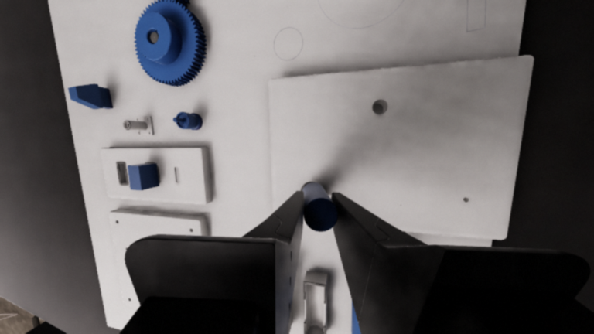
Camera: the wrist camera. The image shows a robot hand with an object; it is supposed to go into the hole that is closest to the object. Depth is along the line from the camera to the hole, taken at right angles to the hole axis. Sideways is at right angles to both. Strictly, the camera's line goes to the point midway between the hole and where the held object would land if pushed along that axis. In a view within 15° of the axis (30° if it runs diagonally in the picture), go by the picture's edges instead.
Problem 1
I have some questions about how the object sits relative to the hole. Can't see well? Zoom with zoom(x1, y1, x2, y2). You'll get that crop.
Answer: zoom(250, 140, 350, 240)
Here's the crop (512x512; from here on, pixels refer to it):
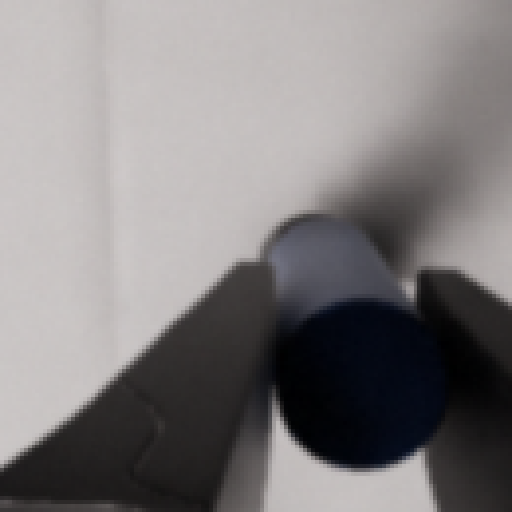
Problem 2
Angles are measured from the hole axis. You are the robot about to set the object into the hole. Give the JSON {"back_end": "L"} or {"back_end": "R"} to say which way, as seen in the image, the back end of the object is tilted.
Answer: {"back_end": "R"}
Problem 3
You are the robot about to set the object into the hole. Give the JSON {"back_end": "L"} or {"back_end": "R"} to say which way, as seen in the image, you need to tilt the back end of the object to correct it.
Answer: {"back_end": "L"}
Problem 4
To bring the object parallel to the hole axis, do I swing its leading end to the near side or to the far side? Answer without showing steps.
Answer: Near side
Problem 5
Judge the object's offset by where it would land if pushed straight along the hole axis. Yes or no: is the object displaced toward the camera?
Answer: Yes
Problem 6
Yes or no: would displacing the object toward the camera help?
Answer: No
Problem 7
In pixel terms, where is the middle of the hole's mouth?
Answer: (315, 272)
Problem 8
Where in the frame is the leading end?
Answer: (323, 273)
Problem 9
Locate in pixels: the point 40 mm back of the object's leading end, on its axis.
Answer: (355, 356)
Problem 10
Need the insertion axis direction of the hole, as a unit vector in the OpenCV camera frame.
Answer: [0.23, -0.15, 0.96]
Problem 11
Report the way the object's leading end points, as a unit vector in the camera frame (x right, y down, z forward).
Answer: [0.01, -0.07, 1.00]
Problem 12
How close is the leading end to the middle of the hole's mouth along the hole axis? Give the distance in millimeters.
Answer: 2.6 mm
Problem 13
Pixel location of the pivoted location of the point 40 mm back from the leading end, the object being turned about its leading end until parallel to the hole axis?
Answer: (264, 384)
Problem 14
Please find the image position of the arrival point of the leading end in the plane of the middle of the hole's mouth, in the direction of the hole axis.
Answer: (326, 268)
